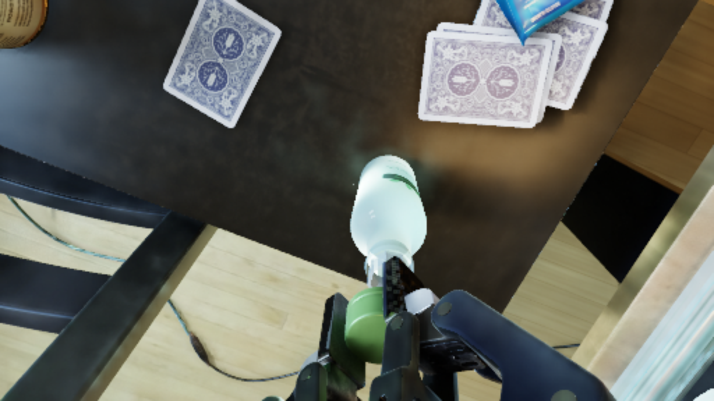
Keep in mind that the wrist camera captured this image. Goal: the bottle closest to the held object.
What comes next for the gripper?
Tilt the held object's tail end 5.9 deg to the near side, pivoting on its leading end. Shift the held object 4.7 mm right and 5.4 mm to the far side. Then push it straight on.

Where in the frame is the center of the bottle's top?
(389, 282)

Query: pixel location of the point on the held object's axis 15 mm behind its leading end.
(379, 338)

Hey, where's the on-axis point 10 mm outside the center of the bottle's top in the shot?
(390, 293)

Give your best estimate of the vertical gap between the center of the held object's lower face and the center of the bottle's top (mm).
33.3 mm

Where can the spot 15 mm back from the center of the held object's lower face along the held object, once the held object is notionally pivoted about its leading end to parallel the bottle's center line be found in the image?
(379, 335)

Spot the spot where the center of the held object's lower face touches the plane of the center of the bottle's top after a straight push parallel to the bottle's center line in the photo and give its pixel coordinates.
(380, 272)
